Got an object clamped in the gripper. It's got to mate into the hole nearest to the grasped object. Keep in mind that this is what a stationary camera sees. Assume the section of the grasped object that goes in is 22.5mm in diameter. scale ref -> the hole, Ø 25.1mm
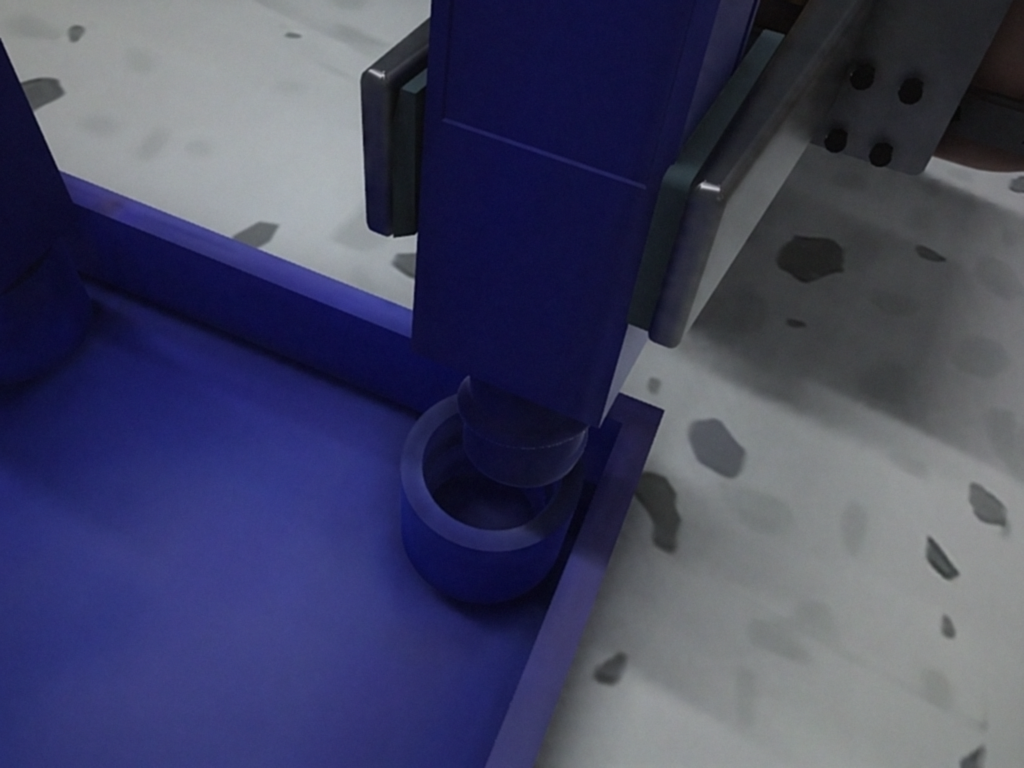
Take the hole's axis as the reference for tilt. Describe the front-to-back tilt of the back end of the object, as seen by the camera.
Leaning away from the camera
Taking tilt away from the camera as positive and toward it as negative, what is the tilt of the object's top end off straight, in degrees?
+13°
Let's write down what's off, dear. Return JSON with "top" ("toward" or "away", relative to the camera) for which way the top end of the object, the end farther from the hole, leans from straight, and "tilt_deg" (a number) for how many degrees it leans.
{"top": "away", "tilt_deg": 13}
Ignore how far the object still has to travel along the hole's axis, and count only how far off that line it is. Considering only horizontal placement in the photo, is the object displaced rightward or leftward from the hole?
It's displaced rightward.
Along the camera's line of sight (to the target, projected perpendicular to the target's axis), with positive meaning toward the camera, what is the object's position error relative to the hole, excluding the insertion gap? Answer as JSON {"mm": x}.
{"mm": -3}
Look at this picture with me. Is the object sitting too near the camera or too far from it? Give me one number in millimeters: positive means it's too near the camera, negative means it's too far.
-3 mm
